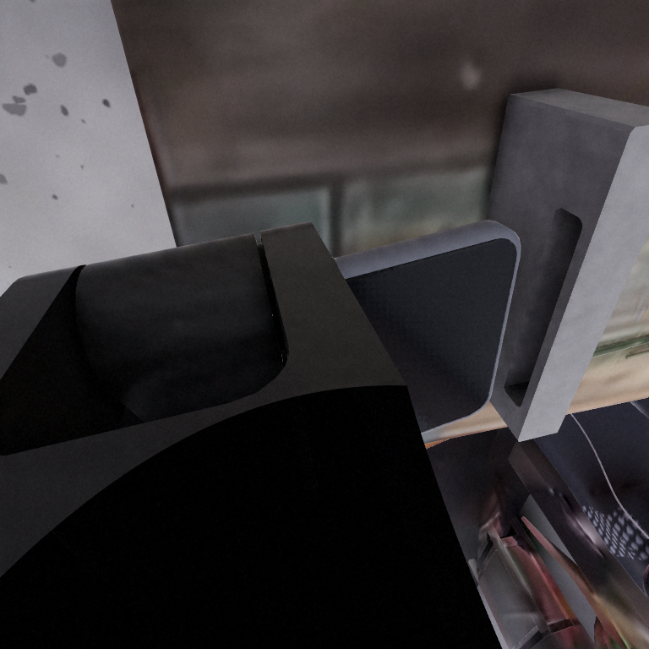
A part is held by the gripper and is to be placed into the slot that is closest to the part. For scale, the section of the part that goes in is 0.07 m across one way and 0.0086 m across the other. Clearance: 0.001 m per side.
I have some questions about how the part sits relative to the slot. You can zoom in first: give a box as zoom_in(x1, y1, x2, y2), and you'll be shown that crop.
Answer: zoom_in(269, 140, 649, 520)
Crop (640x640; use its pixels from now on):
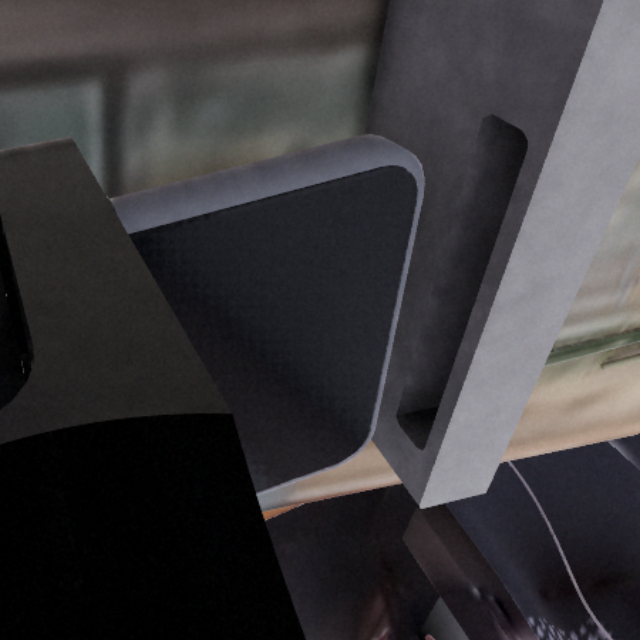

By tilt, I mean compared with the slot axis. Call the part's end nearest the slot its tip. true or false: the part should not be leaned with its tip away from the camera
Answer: true

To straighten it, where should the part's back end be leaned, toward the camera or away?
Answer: It should be leaned away from the camera.

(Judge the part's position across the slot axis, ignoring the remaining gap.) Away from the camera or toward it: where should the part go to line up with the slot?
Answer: Away from it

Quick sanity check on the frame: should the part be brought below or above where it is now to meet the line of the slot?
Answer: Below

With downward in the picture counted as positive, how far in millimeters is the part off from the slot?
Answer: -1.2 mm

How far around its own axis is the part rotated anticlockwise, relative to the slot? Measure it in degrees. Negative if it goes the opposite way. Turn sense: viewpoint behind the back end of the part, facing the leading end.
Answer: 1

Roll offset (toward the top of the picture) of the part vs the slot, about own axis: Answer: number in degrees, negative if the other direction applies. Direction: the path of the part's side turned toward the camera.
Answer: 1

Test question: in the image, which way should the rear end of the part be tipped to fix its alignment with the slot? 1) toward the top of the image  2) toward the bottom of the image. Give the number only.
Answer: 1

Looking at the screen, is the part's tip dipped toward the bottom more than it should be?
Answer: No

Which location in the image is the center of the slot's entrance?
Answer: (449, 307)

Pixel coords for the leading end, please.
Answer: (386, 313)

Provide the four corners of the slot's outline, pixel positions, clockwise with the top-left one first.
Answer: (485, 110), (532, 135), (422, 455), (394, 419)

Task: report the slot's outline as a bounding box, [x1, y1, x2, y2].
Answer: [394, 110, 532, 455]

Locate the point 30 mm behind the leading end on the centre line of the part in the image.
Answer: (237, 359)

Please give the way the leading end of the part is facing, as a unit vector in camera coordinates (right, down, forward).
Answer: [0.94, -0.27, 0.19]

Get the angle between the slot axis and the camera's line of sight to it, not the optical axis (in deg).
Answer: 56°

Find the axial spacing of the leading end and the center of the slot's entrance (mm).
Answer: 13.4 mm

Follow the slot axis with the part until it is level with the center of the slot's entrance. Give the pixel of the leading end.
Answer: (453, 299)

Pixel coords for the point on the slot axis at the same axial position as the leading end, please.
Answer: (383, 320)
